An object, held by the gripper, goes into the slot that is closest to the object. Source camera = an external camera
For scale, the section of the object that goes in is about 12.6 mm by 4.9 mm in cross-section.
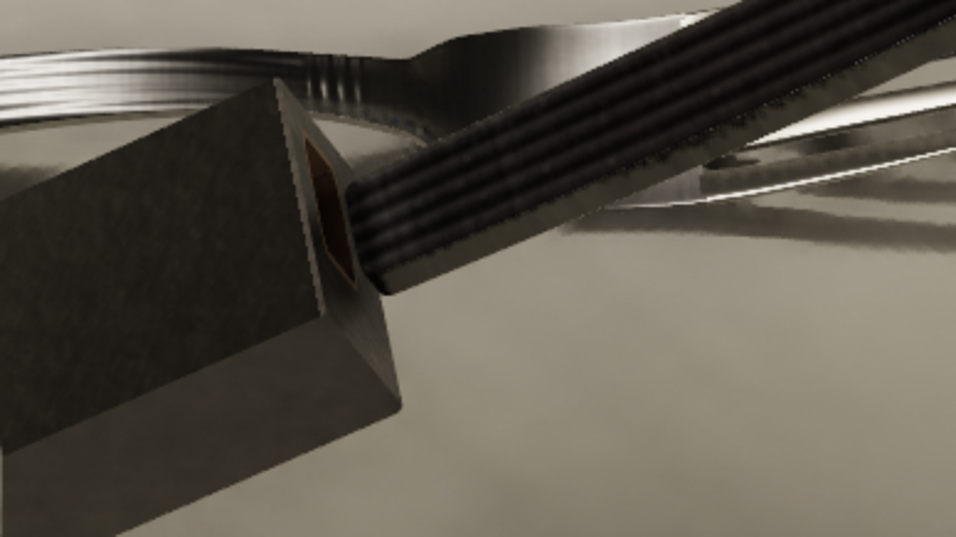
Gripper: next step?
Roll the object 3° clockwise, as seen from its tail end. Shift the object 4.0 mm toward the top of the picture. Then guide it straight in.
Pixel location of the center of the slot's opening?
[330, 210]
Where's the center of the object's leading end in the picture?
[361, 243]
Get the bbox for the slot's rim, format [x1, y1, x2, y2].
[303, 133, 357, 288]
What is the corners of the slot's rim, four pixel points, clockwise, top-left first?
[303, 133], [334, 173], [357, 288], [326, 248]
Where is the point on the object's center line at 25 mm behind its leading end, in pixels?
[602, 136]
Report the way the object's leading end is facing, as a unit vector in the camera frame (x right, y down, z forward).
[-0.88, 0.40, 0.26]
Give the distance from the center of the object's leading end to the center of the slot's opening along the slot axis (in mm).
1.3
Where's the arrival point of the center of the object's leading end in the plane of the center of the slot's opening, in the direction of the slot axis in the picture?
[348, 249]
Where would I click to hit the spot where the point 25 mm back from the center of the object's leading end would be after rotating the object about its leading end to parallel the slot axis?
[602, 136]
